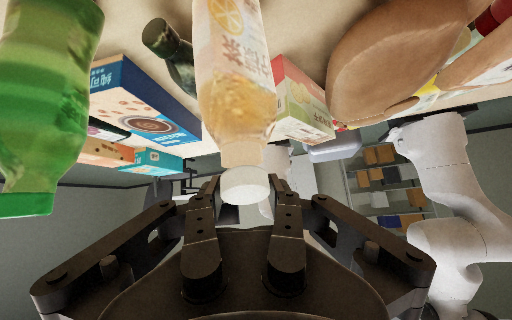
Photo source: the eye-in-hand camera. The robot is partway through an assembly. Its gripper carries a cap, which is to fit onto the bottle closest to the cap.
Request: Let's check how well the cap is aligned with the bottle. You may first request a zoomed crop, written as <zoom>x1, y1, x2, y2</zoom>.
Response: <zoom>180, 120, 280, 220</zoom>
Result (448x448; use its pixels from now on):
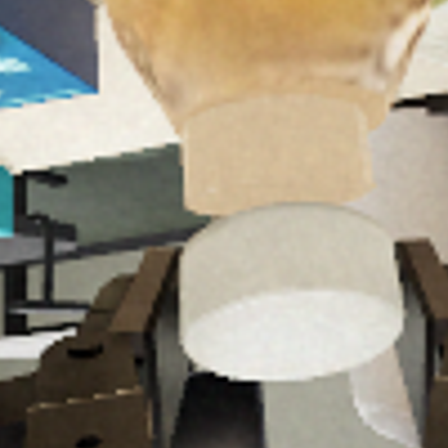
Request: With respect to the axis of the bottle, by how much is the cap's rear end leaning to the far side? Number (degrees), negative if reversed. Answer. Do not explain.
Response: -20
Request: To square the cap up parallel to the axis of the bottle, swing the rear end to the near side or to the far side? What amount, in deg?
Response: Far side, 20°
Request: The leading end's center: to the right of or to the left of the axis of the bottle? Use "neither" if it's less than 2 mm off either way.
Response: neither
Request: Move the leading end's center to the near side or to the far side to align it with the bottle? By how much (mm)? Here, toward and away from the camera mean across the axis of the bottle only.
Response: Hard to tell from this view: probably between 12.0 mm to the near side and 3.0 mm to the far side. I'd look again from closer, or from another side.
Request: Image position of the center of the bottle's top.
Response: x=280, y=199
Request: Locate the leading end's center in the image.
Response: x=287, y=256
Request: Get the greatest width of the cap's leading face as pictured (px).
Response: 211 px
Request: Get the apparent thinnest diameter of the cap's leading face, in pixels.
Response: 102 px
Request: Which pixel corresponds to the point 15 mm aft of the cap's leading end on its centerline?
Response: x=294, y=331
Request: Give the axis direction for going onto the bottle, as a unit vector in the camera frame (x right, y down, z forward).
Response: [-0.10, -0.97, 0.23]
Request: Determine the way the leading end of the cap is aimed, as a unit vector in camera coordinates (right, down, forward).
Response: [-0.12, -0.83, 0.55]
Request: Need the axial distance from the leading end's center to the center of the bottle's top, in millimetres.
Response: 9.0 mm
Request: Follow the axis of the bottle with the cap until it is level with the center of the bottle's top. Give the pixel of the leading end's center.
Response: x=283, y=208
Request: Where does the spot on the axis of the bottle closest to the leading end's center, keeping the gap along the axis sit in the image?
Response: x=285, y=249
